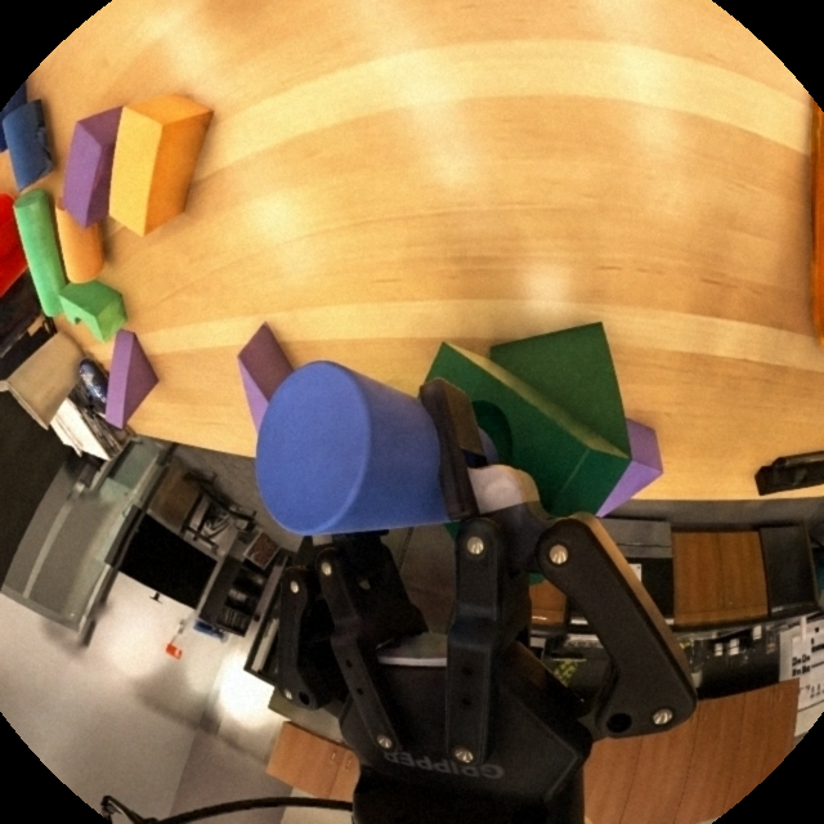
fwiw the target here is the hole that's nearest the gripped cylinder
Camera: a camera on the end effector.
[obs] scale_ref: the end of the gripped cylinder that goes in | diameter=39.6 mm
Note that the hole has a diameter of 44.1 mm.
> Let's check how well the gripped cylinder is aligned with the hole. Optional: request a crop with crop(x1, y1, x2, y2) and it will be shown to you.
crop(140, 230, 590, 680)
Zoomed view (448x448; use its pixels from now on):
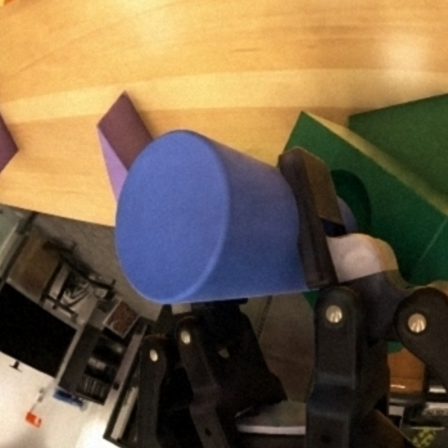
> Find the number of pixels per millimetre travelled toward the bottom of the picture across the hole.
2.5
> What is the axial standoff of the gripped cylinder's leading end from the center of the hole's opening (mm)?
8.9
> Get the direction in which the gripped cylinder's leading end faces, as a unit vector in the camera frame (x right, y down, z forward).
[0.54, 0.22, 0.81]
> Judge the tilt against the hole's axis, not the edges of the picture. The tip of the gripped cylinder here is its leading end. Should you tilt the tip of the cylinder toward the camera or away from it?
toward
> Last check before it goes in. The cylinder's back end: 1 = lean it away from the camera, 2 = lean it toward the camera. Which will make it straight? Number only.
1
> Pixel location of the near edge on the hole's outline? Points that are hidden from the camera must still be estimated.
(370, 227)
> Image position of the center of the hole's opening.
(331, 222)
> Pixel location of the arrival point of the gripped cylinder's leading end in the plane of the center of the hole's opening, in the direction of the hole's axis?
(328, 241)
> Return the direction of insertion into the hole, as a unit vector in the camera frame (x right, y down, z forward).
[0.84, 0.21, 0.50]
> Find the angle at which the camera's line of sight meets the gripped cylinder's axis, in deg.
26
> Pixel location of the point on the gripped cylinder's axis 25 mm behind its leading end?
(278, 232)
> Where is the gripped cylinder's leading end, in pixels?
(311, 239)
